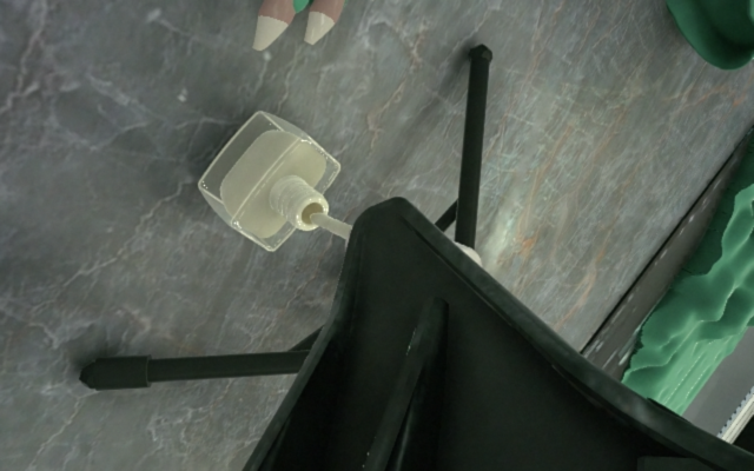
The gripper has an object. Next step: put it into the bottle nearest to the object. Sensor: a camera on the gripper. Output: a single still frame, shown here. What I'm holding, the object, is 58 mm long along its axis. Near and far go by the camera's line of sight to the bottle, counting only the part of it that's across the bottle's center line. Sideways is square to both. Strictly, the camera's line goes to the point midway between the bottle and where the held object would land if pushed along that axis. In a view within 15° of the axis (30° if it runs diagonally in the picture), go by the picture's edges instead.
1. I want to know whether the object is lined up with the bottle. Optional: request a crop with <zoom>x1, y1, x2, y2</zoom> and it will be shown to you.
<zoom>250, 170, 370, 290</zoom>
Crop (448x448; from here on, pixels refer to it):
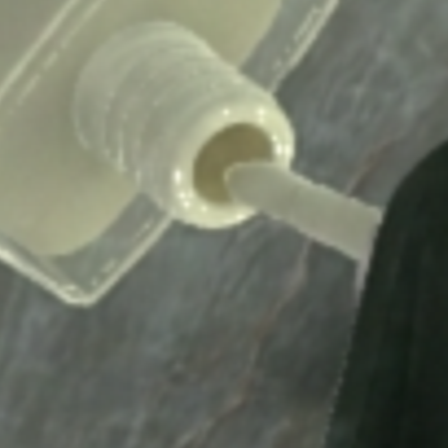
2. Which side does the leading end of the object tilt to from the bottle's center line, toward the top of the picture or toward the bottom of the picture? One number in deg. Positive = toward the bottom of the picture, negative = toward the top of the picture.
7
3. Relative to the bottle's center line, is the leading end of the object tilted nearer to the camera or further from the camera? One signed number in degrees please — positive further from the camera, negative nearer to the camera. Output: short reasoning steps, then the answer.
If it were straight, the object would be seen about 40° from end-on
It's seen about 35° from end-on
Its back end leans 40 - 35 = 5° nearer to the camera, so its leading end points further from the camera
Answer: 5
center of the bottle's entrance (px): (233, 165)
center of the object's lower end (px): (237, 174)
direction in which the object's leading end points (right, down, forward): [-0.60, -0.27, 0.75]
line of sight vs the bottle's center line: 40°
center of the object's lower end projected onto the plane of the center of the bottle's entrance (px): (229, 168)
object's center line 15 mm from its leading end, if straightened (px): (347, 255)
